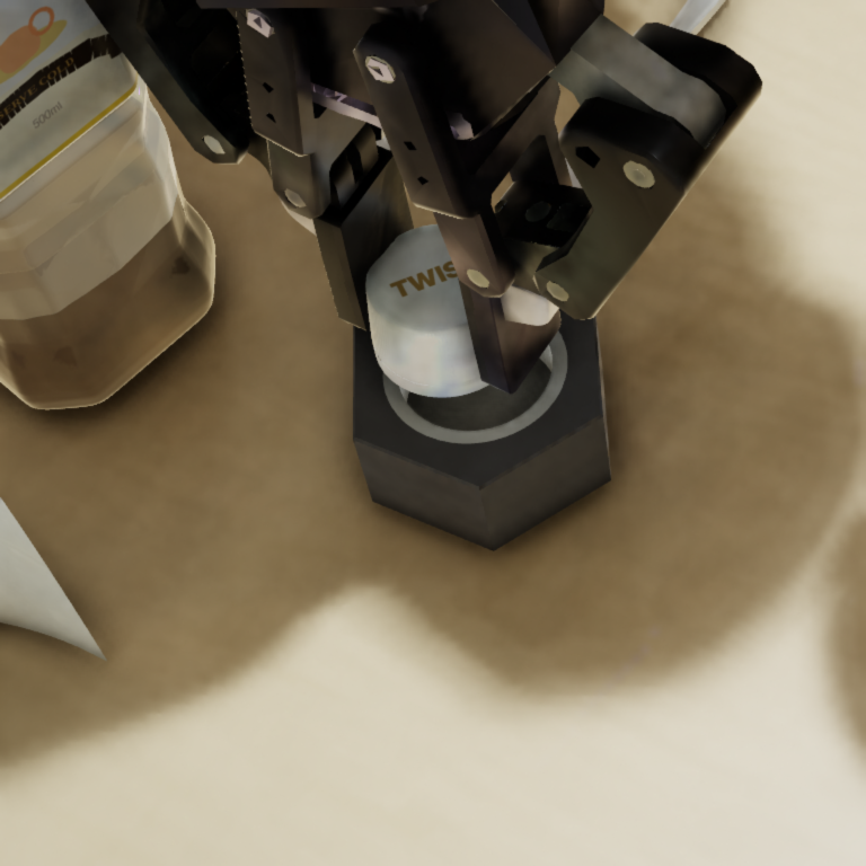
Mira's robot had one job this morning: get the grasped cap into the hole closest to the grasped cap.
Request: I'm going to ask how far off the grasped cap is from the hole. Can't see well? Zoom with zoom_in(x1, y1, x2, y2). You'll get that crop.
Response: zoom_in(290, 180, 700, 590)
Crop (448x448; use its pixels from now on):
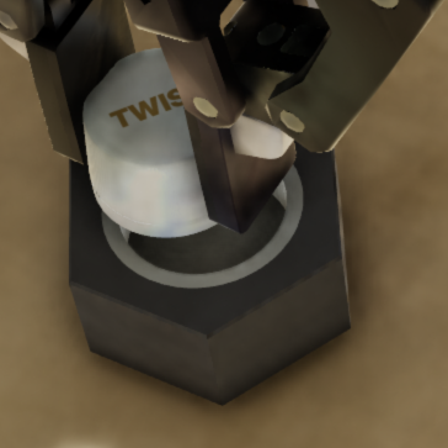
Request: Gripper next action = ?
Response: Move the grasped cap 4.2 mm to the right and 6.4 mm toward the viewer. Then guide it straight in.
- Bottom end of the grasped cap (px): [173, 172]
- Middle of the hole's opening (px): [201, 204]
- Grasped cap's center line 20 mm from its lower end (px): [161, 109]
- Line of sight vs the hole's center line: 35.3 deg
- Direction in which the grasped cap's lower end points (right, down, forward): [0.11, 0.56, 0.82]
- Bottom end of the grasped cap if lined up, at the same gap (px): [199, 194]
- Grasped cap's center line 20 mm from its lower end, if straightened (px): [159, 111]
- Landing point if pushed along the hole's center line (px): [175, 183]
